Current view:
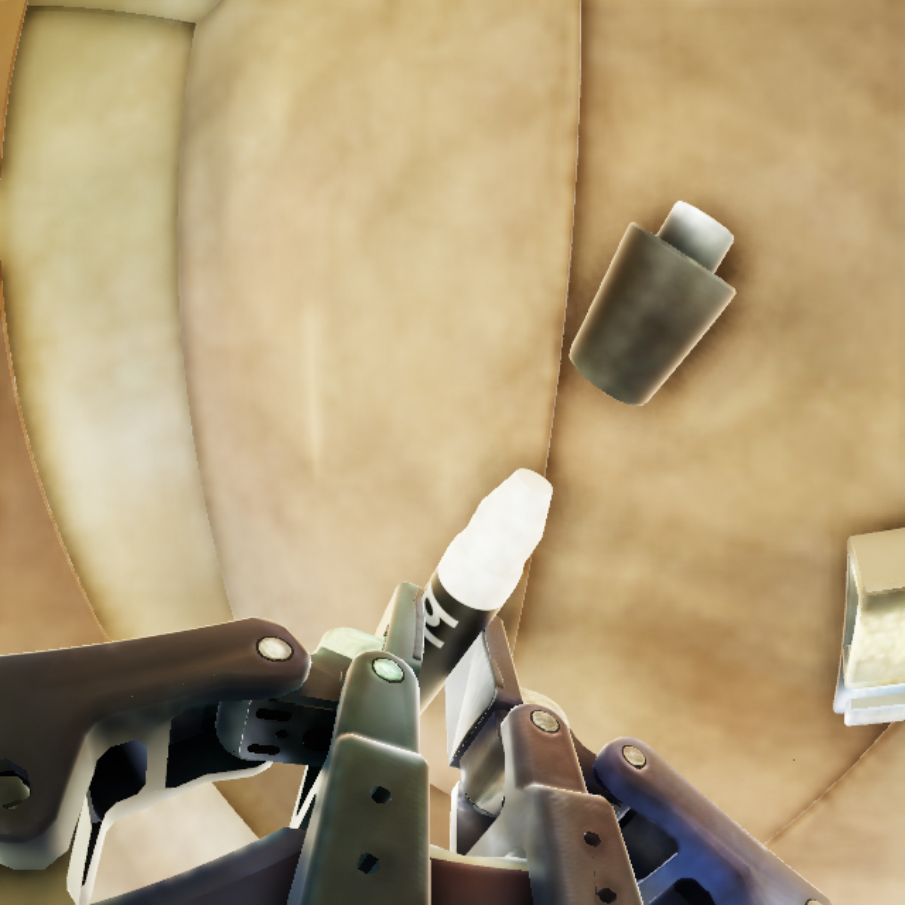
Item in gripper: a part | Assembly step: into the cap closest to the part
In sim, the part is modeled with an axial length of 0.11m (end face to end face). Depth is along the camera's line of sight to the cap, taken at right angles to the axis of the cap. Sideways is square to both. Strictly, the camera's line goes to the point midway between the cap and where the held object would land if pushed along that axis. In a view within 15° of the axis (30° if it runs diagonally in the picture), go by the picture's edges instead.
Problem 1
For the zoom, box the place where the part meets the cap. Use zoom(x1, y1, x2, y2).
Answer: zoom(340, 340, 750, 750)
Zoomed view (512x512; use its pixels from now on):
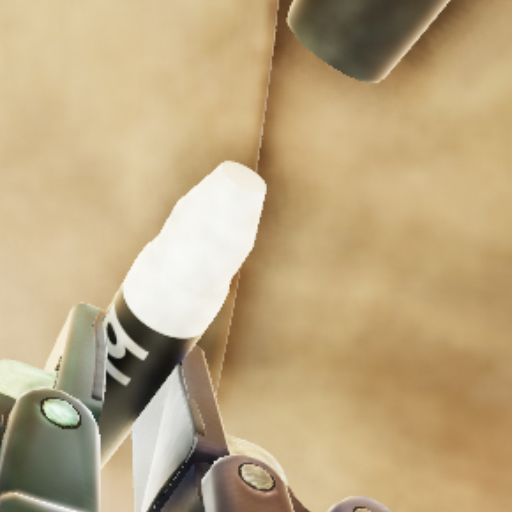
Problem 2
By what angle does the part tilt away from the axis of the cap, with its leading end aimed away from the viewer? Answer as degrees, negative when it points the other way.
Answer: +10
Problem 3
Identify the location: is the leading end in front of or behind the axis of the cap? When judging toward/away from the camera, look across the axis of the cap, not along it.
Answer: behind
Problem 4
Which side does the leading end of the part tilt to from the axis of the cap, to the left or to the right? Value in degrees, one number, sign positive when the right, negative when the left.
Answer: -4
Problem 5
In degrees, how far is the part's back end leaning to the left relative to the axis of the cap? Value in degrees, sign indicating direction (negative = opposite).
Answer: -4
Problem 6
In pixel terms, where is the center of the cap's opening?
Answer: (336, 45)
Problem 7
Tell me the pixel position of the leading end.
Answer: (244, 176)
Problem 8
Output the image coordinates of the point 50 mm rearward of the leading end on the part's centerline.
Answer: (121, 371)
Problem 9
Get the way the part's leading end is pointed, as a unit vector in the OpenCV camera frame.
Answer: [0.40, -0.81, -0.42]
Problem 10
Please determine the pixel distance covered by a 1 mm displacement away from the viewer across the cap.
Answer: 2.3
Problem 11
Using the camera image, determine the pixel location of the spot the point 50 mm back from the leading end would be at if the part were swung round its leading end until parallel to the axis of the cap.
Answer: (126, 336)
